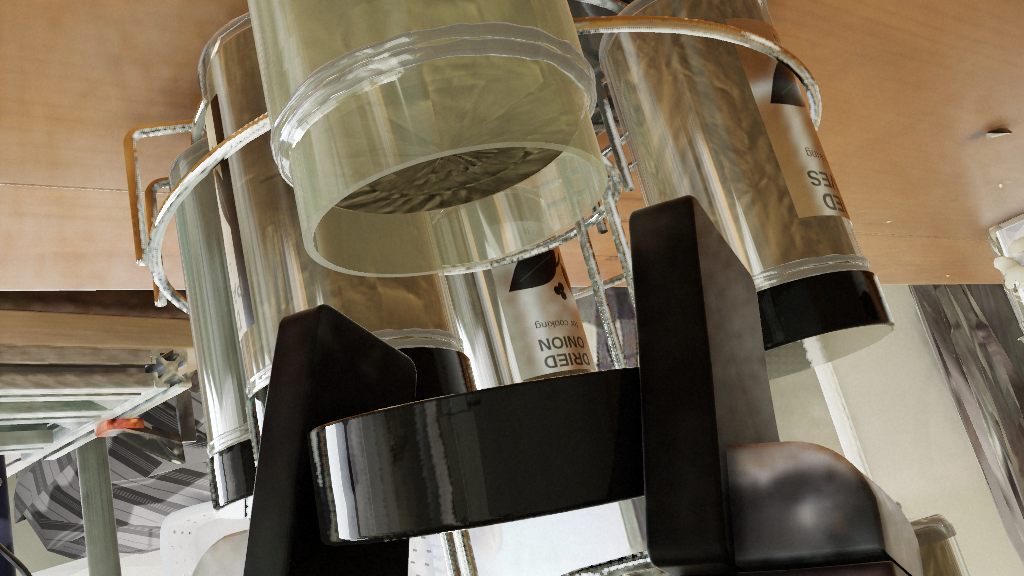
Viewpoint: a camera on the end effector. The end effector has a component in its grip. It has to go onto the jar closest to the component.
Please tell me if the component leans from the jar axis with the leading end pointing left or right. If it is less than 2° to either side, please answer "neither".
Right
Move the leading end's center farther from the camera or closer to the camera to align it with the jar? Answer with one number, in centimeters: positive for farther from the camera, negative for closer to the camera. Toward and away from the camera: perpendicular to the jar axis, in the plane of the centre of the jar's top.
+0.51
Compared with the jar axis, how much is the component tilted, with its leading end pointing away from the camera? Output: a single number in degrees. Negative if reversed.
-6.0
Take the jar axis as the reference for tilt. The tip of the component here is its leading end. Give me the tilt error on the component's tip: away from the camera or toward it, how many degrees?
Toward the camera, 6.0°
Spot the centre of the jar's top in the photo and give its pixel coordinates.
(458, 218)
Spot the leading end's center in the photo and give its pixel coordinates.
(502, 402)
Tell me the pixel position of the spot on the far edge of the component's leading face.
(506, 412)
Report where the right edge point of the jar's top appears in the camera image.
(609, 182)
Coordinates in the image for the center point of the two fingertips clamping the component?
(513, 289)
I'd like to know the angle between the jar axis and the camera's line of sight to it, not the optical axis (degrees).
68.1
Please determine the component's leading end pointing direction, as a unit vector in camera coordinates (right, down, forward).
[-0.17, -0.97, 0.19]
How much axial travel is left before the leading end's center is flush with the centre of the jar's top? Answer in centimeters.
2.57 cm
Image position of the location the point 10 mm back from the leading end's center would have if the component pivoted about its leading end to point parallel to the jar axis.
(523, 486)
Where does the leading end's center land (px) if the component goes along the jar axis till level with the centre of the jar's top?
(454, 203)
